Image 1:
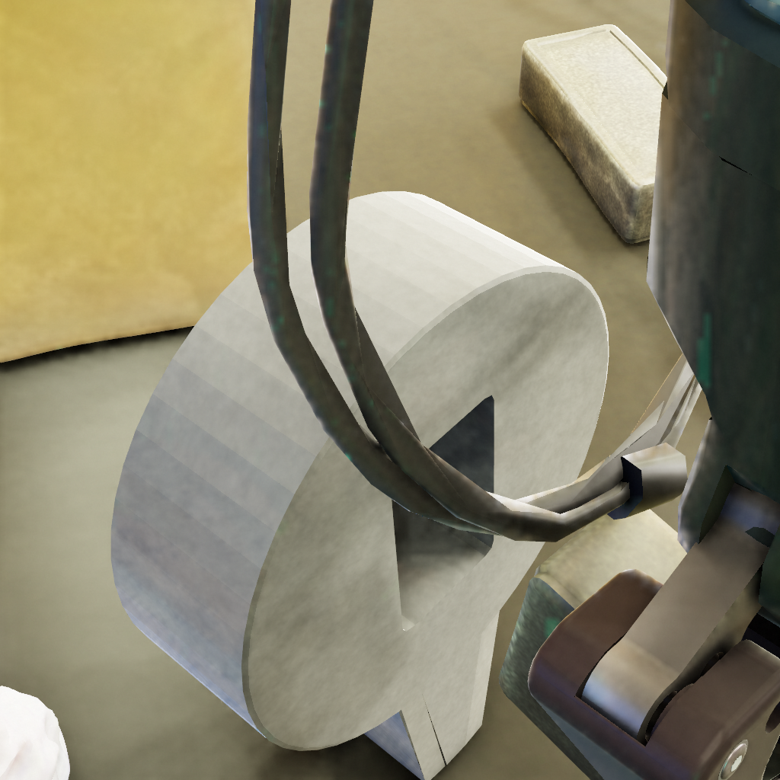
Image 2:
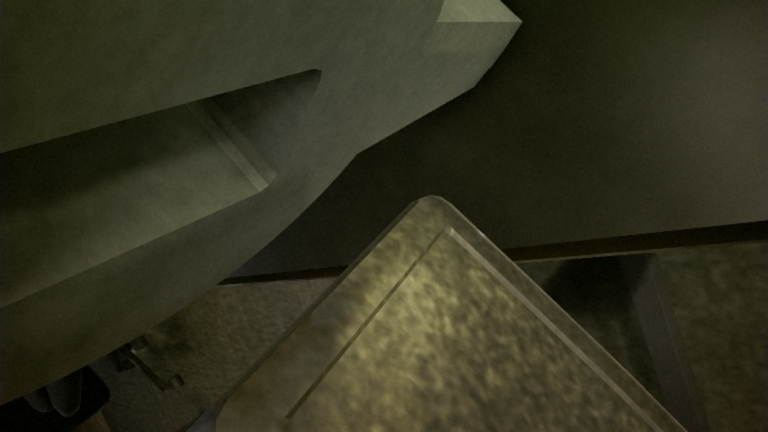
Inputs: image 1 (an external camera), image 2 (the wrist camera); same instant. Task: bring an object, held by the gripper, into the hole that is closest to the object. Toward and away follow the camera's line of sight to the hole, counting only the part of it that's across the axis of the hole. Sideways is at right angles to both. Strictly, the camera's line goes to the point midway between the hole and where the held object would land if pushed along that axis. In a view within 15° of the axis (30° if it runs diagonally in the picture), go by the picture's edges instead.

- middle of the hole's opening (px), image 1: (446, 518)
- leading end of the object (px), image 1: (553, 589)
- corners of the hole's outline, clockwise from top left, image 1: (390, 482), (494, 390), (493, 548), (403, 636)
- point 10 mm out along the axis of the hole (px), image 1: (480, 541)
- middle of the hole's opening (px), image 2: (160, 183)
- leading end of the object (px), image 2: (297, 314)
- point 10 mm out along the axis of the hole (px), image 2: (199, 231)
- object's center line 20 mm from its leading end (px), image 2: (395, 414)
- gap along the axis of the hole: 0.029 m
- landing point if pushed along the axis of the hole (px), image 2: (179, 170)
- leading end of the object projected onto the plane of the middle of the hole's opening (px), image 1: (452, 522)
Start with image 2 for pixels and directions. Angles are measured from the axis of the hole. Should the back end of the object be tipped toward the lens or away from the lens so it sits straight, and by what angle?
Toward the lens, 8°
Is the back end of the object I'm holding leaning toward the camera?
No.
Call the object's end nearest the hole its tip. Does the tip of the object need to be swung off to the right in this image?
Yes.
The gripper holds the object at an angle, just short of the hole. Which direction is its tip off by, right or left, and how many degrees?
Left, 5 degrees
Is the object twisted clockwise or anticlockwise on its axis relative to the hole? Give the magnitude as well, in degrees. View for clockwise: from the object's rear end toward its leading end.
clockwise, 2°
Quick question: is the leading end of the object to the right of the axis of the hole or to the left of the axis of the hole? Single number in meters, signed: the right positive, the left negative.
0.003
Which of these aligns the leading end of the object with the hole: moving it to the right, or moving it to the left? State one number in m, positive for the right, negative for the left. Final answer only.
-0.003
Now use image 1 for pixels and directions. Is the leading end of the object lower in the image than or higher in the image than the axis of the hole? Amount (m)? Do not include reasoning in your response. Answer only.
0.000 m
